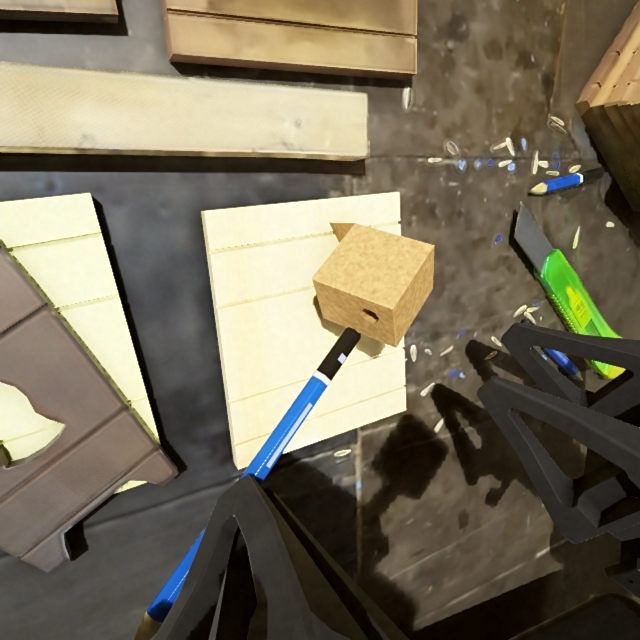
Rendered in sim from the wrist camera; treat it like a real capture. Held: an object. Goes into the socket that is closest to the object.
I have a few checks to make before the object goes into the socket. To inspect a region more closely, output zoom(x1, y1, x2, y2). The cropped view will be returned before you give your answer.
zoom(300, 270, 420, 390)
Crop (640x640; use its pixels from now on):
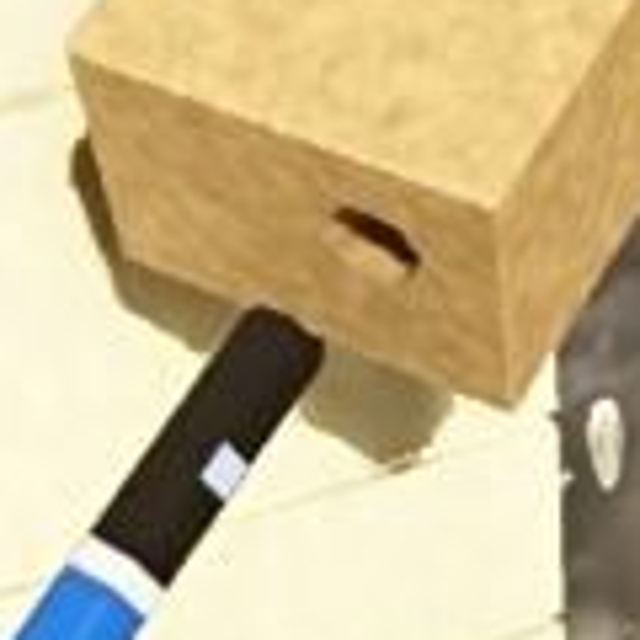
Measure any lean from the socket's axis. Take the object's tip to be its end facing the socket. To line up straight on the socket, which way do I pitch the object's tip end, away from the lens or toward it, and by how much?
Away from the lens, 7°
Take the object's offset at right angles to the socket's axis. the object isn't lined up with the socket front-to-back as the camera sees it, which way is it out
forward, toward the camera
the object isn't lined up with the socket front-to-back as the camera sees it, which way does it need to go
back, away from the camera
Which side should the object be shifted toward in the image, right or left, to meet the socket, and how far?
Right, 1.7 mm
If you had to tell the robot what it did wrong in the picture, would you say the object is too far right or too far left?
I'd say it's too far left.
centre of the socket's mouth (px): (371, 245)
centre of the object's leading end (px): (291, 324)
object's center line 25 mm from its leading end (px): (107, 589)
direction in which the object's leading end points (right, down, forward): [0.56, -0.77, 0.31]
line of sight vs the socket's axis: 61°
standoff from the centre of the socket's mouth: 1.16 cm
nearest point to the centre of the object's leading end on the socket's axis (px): (298, 352)
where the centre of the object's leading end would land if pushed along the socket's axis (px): (365, 215)
